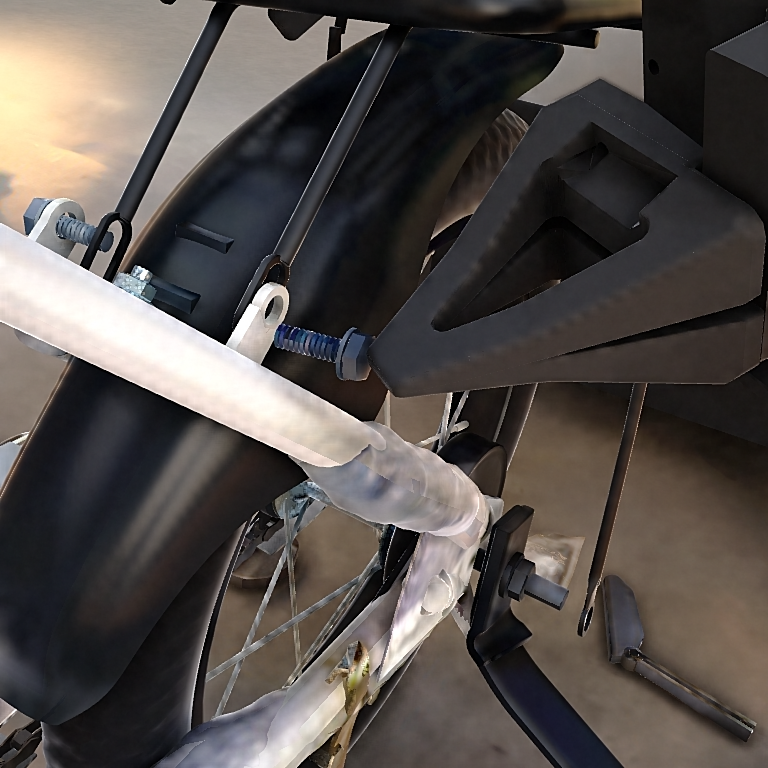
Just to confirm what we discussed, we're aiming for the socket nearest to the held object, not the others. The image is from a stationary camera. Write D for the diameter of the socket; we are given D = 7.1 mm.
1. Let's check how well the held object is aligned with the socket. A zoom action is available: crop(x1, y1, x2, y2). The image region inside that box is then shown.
crop(200, 230, 380, 410)
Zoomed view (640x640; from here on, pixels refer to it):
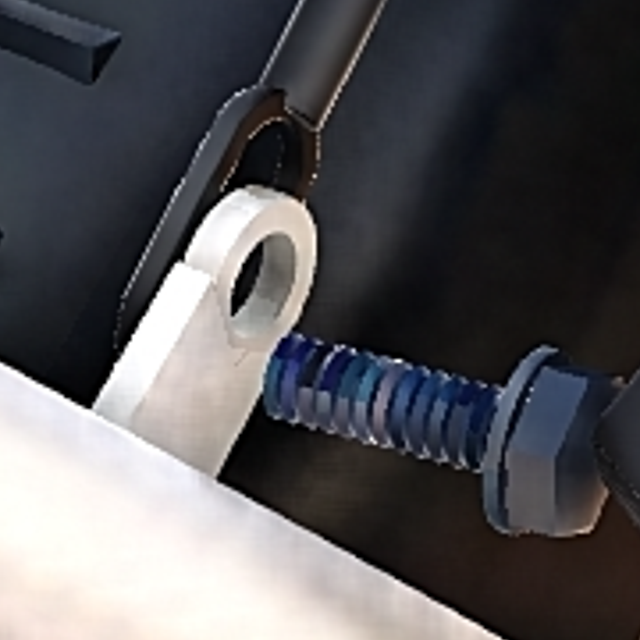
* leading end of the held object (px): (284, 375)
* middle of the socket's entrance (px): (264, 285)
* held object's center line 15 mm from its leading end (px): (494, 431)
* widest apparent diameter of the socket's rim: 108 px
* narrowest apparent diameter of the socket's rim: 55 px
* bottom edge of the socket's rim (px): (244, 336)
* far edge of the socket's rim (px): (289, 295)
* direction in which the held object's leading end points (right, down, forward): [-0.91, -0.25, 0.32]
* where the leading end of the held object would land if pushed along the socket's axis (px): (208, 345)

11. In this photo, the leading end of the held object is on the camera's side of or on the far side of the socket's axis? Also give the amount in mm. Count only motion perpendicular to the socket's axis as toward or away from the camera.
4 mm to the camera's side

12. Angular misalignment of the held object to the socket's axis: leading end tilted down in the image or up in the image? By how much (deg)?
6 degrees down

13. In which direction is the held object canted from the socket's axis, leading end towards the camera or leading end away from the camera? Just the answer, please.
towards
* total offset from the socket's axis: 6 mm
